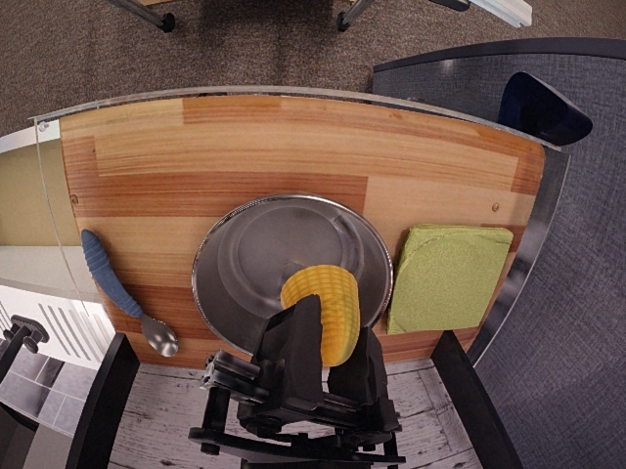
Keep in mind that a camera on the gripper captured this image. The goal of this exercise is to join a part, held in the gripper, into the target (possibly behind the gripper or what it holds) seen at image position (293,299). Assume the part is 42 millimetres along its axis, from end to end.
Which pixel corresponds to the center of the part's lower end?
(319, 295)
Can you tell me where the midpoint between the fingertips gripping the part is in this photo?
(324, 323)
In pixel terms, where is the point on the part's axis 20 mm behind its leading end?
(326, 324)
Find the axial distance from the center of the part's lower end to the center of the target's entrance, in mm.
7
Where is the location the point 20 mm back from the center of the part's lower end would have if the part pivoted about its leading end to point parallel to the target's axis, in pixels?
(325, 322)
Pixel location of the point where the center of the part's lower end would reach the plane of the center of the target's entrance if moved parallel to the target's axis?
(317, 287)
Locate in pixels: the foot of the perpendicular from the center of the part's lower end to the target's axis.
(294, 307)
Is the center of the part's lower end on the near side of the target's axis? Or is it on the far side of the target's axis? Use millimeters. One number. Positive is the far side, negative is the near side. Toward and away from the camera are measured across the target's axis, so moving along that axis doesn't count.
-6
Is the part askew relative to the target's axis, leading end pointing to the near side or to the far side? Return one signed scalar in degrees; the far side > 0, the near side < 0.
-6
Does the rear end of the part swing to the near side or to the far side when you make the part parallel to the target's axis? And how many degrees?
6° to the near side
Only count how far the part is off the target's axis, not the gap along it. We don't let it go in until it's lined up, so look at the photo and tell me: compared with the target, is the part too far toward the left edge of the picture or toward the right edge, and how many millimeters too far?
Toward the right edge, 14 mm
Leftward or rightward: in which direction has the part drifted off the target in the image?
Rightward
